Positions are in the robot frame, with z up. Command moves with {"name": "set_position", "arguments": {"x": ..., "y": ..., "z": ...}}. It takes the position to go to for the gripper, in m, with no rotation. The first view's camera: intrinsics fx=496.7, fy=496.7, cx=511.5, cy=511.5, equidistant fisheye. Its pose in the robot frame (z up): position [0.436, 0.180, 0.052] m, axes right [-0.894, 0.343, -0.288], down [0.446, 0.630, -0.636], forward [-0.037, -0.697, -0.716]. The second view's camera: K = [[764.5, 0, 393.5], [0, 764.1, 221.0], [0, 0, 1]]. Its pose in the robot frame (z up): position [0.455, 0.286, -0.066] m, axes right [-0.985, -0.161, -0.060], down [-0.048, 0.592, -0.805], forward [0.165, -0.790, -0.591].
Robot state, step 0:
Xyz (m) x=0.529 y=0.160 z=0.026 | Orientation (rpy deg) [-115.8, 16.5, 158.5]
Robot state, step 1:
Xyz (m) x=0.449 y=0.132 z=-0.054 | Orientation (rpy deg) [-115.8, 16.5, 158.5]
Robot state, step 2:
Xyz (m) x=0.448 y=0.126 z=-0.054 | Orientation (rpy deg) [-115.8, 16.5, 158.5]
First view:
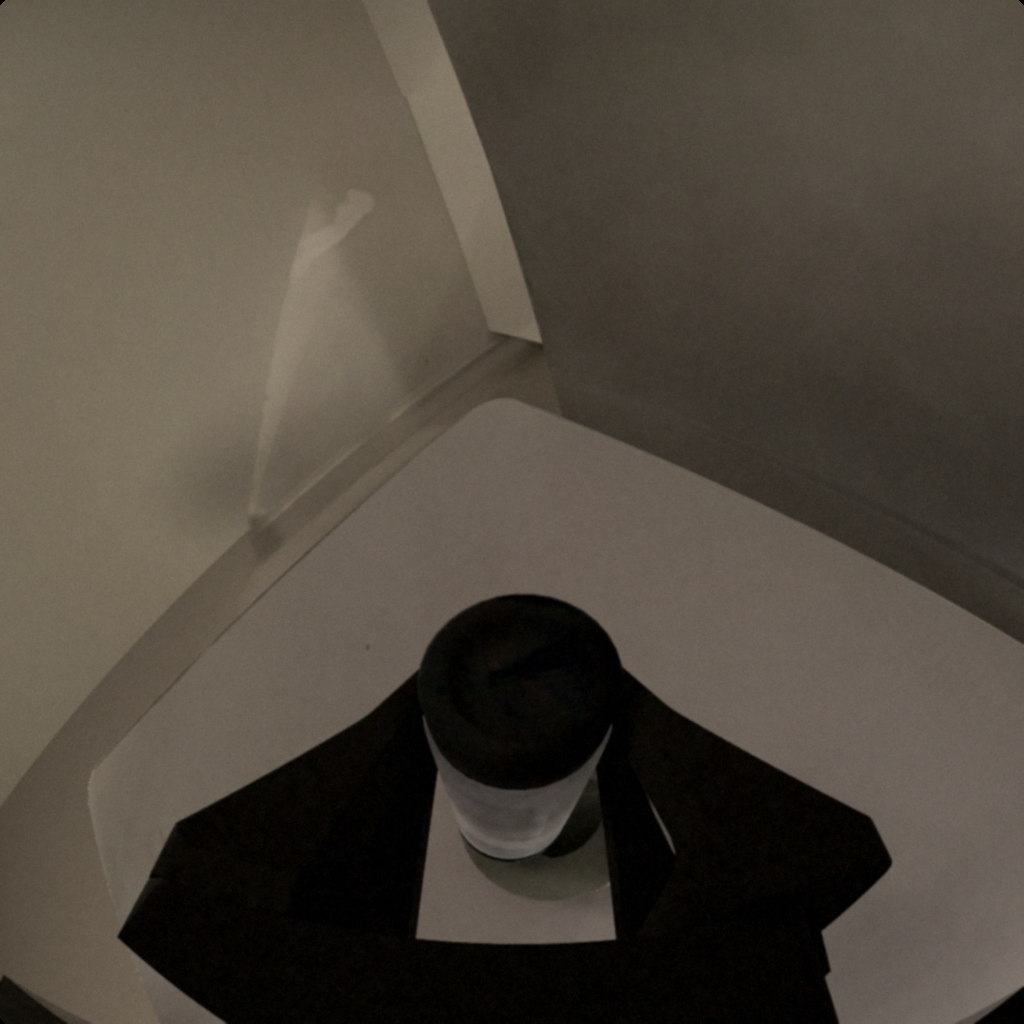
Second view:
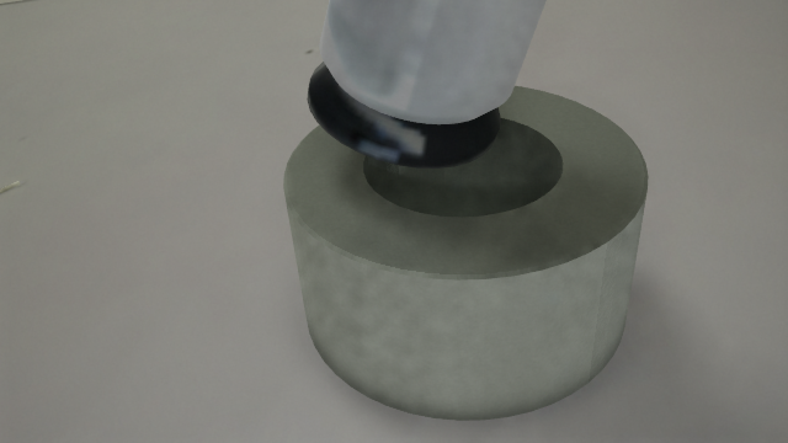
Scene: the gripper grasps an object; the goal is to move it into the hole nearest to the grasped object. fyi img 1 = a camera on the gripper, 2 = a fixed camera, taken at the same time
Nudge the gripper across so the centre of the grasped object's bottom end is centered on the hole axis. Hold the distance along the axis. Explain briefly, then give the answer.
Now at x=0.448 y=0.126 z=-0.054
Move by x=-0.013 y=0.002 z=0.000
x: 0.448 - 0.013 = 0.435
y: 0.126 + 0.002 = 0.128
z: -0.054 + 0.000 = -0.054
Answer: {"name": "set_position", "arguments": {"x": 0.435, "y": 0.128, "z": -0.054}}

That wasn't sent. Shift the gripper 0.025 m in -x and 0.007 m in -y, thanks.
{"name": "set_position", "arguments": {"x": 0.423, "y": 0.119, "z": -0.054}}
